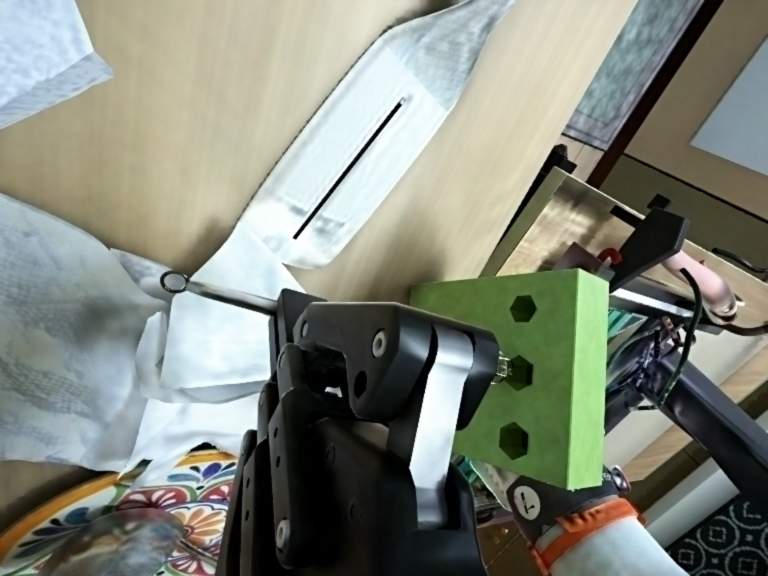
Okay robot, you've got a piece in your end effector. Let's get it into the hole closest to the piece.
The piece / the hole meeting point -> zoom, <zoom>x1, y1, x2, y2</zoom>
<zoom>480, 320, 580, 420</zoom>
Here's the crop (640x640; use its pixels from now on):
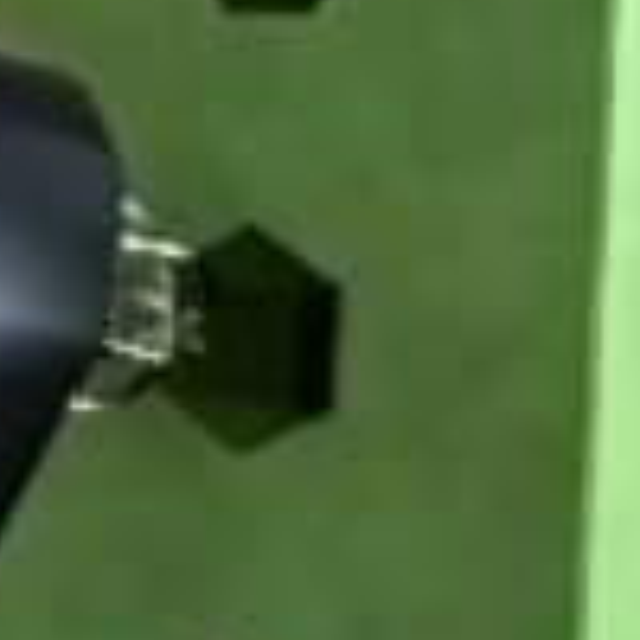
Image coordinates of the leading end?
(191, 324)
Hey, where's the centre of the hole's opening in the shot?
(244, 338)
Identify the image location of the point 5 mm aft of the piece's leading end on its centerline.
(148, 312)
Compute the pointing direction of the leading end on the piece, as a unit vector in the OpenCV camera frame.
[0.86, 0.28, 0.43]
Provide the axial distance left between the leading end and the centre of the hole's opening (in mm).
2.6 mm
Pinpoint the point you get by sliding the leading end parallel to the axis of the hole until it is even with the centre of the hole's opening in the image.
(209, 327)
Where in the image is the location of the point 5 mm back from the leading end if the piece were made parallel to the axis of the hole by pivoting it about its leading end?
(156, 318)
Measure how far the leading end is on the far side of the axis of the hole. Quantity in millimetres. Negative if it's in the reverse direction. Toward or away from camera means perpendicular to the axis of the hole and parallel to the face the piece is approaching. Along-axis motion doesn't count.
3.5
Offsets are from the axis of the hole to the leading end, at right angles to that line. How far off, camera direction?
3.5 mm too far from the camera.
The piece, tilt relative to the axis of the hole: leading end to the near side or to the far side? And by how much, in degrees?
Near side, 10 deg
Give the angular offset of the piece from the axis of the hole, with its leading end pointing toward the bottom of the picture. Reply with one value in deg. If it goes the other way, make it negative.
4
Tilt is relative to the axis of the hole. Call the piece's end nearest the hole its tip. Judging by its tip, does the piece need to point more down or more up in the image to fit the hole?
up
